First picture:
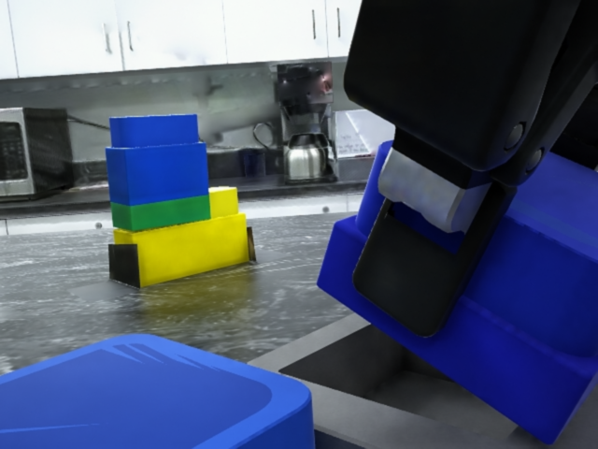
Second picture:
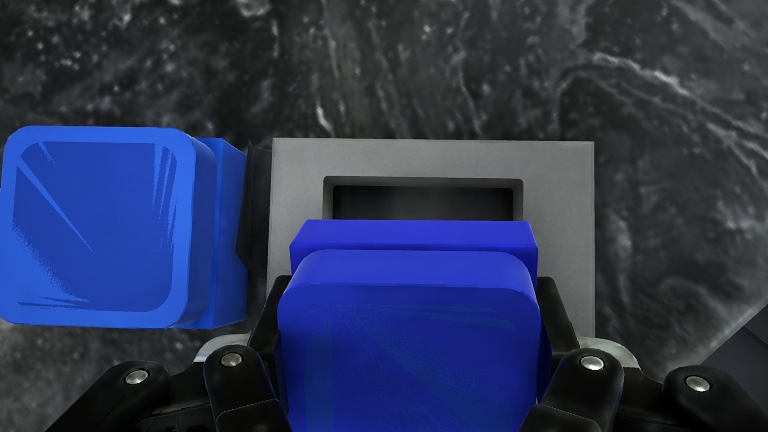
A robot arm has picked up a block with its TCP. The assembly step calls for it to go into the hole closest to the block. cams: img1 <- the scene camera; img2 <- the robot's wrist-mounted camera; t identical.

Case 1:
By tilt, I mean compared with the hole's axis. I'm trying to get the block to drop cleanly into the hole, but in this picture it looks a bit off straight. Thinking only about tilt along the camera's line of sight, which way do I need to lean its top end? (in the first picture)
Away from the camera
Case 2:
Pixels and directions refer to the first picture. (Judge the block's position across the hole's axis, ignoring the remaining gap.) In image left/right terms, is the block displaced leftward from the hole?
No
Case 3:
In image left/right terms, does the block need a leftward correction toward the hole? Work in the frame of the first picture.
Yes
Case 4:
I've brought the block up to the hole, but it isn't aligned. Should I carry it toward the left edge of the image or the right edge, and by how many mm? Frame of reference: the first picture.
The left edge, 11 mm
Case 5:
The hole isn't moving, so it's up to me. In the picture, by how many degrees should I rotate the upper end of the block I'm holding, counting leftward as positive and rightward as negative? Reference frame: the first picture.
20.6°
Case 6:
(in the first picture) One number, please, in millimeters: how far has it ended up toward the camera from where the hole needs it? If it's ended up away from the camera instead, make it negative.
+7 mm
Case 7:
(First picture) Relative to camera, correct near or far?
Far
